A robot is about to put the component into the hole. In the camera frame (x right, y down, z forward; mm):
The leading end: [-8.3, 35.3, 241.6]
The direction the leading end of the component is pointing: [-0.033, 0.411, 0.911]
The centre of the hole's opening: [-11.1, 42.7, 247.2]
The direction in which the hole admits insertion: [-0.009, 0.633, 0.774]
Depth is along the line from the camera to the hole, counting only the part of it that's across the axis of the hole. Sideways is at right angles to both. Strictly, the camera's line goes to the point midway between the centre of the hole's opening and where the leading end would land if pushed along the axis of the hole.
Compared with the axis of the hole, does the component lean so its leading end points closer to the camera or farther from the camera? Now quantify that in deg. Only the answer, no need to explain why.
farther, 15°
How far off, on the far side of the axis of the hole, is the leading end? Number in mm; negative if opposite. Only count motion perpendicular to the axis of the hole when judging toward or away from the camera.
+2
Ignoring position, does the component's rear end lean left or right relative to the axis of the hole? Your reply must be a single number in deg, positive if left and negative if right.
0
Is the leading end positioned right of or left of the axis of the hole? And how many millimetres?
right, 3 mm
